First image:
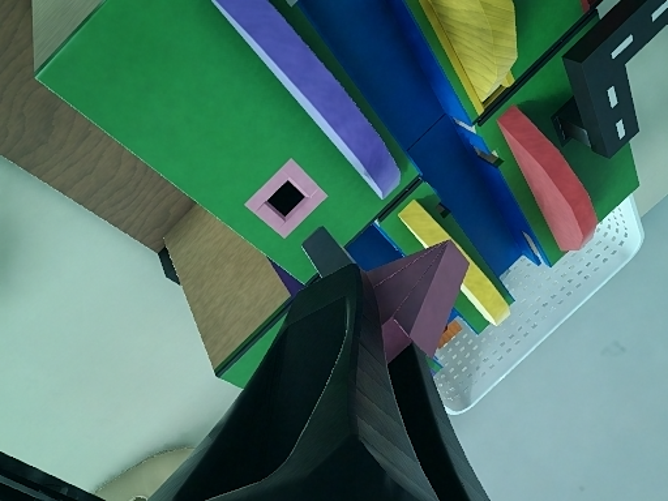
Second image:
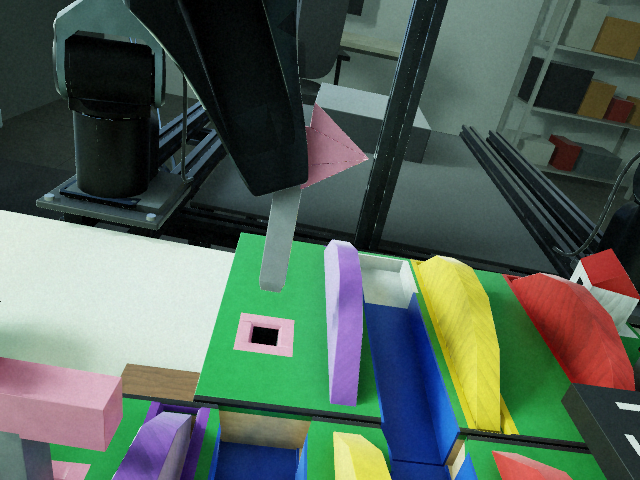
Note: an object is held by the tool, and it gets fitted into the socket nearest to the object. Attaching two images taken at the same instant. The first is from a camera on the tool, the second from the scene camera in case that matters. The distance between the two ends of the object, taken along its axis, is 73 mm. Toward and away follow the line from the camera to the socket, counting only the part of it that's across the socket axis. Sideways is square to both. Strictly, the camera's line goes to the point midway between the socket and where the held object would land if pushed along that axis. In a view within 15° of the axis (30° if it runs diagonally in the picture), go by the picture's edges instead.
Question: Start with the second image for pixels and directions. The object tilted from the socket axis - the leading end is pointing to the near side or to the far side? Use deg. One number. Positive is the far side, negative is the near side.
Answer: -14
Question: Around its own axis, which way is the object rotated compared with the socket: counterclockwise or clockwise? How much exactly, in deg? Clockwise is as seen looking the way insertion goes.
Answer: 1 degree clockwise
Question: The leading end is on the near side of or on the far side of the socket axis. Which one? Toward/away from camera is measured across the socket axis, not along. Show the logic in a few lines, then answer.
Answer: The second image: leading end at x=270, y=288, socket at x=265, y=333
The first image: leading end at x=318, y=240, socket at x=287, y=200
Let g be the gap along the axis, d the offset away from the second image's camera, and s the offset to the right in the second image
s ≈ -1.0 mm
In the second image it looks 17.8 mm out along the axis: 0.76 g + 0.64 d = 17.8
In the first image it looks 17.3 mm out along the axis: 0.58 g - 0.81 d - 0.08 s = 17.3
Solving: g = 25.8 mm, d = -2.8 mm
=> Near side
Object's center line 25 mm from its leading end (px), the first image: x=340, y=271
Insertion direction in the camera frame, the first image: [-0.44, -0.53, 0.73]
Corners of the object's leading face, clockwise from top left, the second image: x=261, y=282, x=281, y=286, x=280, y=293, x=259, y=290
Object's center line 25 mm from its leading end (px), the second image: x=281, y=227
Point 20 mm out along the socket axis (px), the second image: x=272, y=296
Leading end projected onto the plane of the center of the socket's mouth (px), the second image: x=262, y=337
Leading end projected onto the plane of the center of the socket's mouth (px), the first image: x=290, y=206
